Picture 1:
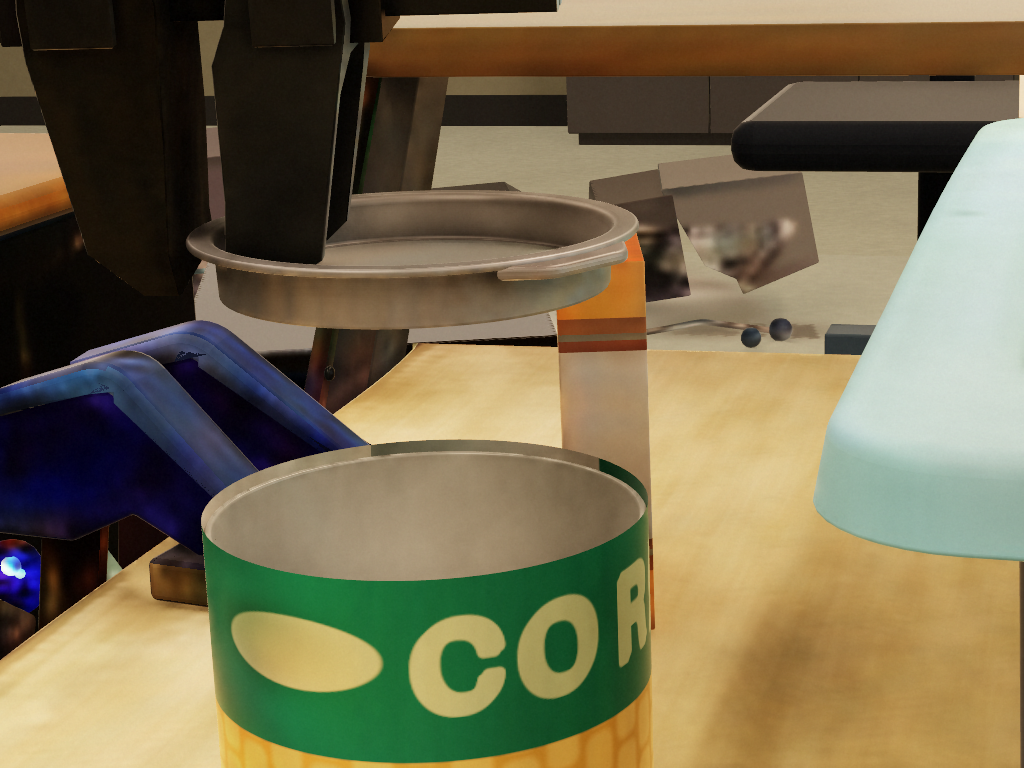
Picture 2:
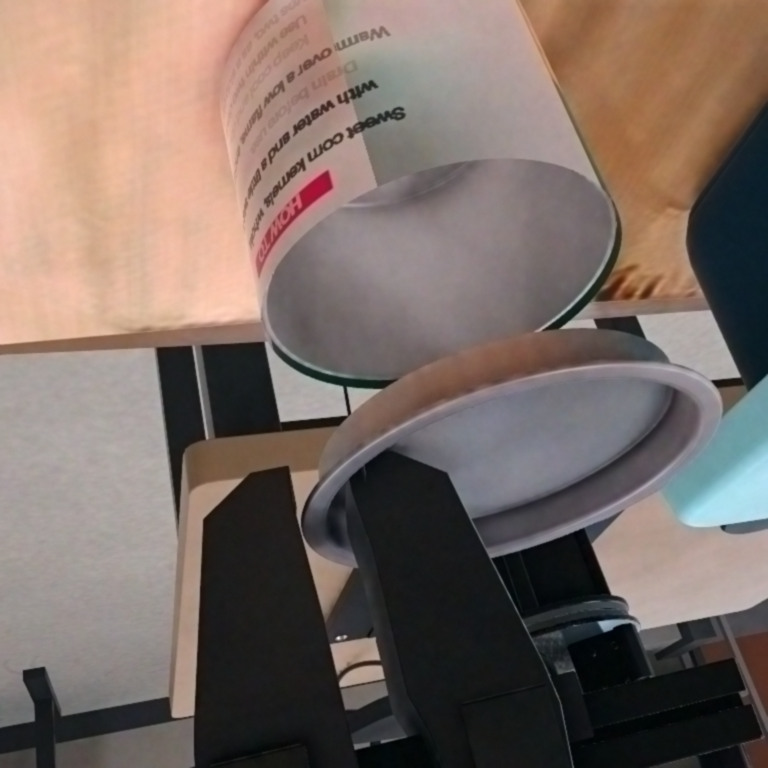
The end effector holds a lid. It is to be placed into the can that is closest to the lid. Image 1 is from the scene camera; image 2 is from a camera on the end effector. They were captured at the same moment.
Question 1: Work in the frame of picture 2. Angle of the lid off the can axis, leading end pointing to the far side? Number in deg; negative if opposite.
1
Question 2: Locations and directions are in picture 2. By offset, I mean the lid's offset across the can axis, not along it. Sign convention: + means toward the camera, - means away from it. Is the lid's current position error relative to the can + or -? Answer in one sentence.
The error is +.
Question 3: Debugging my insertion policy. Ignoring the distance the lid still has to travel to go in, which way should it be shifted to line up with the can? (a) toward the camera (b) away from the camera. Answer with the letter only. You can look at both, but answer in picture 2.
b
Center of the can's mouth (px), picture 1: (426, 515)
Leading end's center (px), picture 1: (414, 286)
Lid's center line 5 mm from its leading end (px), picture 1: (413, 252)
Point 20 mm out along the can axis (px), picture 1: (419, 383)
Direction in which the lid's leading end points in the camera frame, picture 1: [0.03, 0.97, 0.25]
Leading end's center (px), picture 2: (494, 435)
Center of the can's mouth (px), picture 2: (441, 283)
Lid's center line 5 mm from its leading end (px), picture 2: (503, 463)
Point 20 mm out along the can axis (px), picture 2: (471, 378)
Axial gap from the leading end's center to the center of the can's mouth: 33 mm
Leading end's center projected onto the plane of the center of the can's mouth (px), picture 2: (439, 267)
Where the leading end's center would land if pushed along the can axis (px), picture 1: (425, 504)
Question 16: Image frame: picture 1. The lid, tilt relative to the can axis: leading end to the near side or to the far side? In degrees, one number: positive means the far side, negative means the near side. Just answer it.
-1
